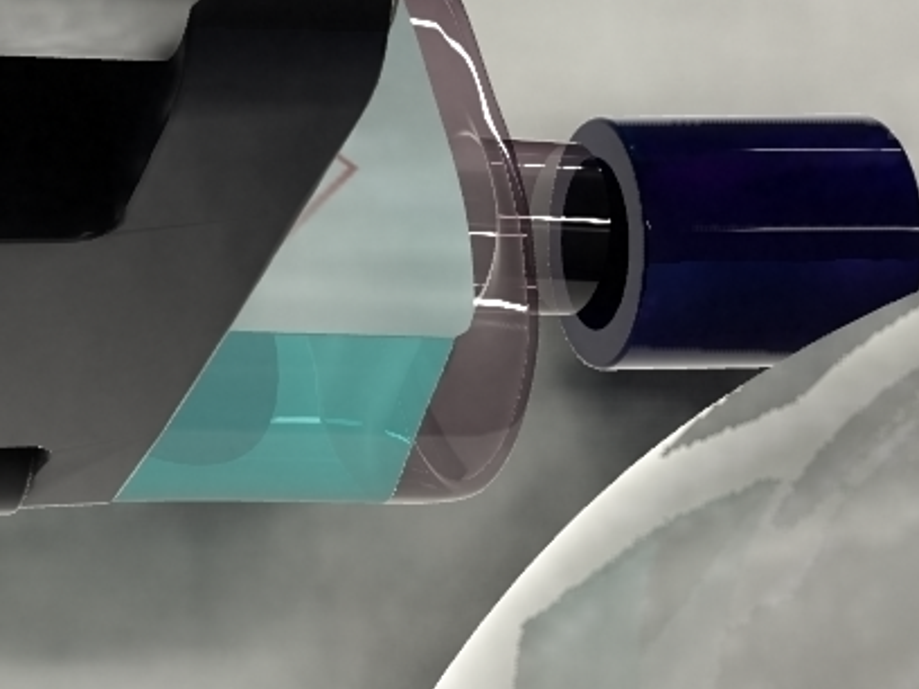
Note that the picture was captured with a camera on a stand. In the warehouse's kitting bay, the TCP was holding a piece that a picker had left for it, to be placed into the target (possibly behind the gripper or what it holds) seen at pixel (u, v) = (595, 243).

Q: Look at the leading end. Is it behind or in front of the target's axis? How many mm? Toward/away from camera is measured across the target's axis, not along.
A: 1.2 mm in front
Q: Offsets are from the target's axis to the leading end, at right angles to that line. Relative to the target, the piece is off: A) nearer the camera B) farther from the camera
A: A
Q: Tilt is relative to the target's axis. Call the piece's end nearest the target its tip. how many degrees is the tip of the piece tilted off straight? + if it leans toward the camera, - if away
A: -4°
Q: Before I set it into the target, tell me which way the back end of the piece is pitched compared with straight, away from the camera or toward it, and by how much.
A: Toward the camera by 4°
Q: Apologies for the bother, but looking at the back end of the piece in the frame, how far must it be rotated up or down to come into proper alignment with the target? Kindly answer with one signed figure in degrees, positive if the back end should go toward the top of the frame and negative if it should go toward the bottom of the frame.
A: -3°
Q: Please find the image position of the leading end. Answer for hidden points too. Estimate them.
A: [567, 228]
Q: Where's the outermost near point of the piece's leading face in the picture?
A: [609, 227]
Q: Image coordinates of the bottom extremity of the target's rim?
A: [597, 330]
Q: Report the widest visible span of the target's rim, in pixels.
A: 174
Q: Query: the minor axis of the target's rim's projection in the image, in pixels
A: 71
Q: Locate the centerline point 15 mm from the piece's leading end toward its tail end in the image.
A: [409, 221]
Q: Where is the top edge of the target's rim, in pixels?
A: [594, 155]
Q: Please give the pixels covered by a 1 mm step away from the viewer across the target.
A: 4.7
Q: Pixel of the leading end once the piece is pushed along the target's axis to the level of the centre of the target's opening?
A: [601, 227]
